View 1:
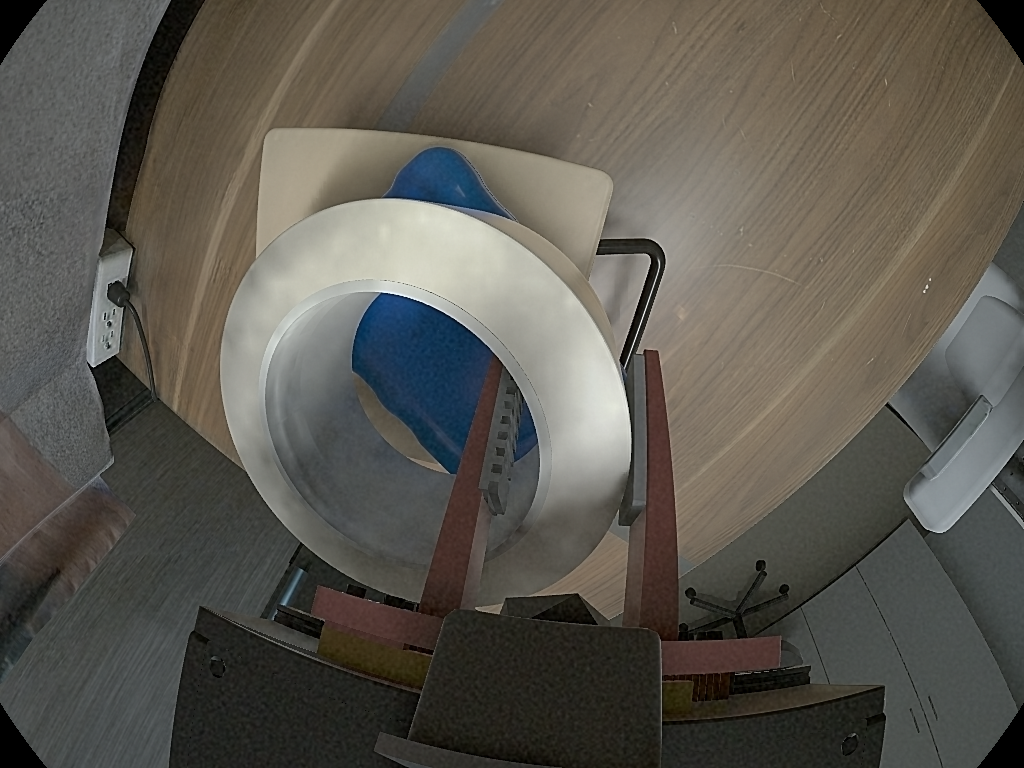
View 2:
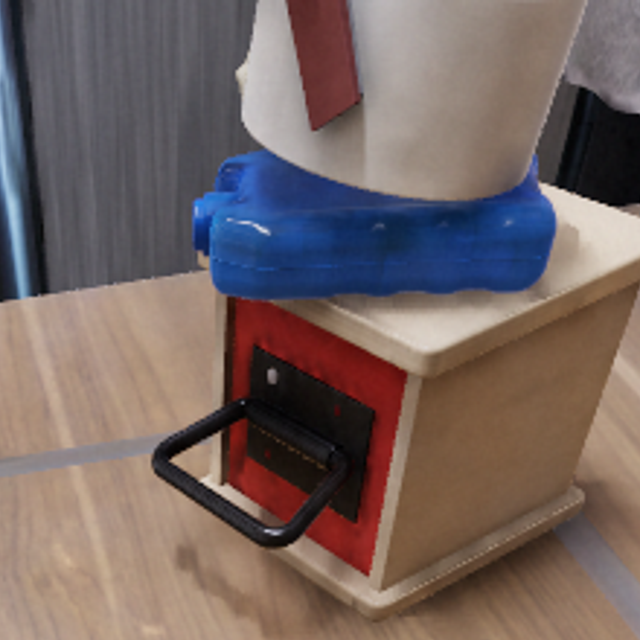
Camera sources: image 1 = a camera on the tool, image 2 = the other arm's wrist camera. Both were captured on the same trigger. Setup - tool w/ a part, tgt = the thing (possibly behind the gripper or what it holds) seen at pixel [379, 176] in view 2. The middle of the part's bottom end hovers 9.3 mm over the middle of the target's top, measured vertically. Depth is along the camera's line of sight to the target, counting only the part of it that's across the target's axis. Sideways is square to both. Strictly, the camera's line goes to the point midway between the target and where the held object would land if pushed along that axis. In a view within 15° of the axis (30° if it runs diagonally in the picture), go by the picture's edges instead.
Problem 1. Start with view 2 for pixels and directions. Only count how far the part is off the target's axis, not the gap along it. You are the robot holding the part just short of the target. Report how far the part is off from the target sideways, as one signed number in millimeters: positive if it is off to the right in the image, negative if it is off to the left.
-1 mm

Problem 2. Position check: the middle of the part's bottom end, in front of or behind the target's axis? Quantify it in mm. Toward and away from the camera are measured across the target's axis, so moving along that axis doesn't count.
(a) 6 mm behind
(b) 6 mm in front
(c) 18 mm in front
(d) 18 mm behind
a

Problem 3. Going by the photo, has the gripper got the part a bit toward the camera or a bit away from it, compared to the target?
A bit away from the camera, 6 mm.

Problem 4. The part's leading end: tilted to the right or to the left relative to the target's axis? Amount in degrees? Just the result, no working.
Left, 8.6°

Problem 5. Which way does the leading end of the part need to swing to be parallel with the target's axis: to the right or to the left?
Right

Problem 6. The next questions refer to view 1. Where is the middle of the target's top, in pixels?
(464, 362)

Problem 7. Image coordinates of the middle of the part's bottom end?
(448, 383)

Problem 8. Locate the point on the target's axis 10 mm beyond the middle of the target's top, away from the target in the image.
(458, 374)

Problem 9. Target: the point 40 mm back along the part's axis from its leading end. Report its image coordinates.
(400, 436)

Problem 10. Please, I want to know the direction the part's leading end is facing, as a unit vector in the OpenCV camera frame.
[0.18, -0.35, 0.92]

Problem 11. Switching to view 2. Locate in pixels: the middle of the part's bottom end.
(381, 138)

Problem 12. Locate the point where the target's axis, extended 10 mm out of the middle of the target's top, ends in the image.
(384, 141)

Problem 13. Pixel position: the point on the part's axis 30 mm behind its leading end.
(409, 23)

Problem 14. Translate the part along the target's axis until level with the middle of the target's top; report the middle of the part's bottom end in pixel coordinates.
(377, 170)

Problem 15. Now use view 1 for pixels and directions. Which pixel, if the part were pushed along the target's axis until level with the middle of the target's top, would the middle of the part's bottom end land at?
(453, 372)
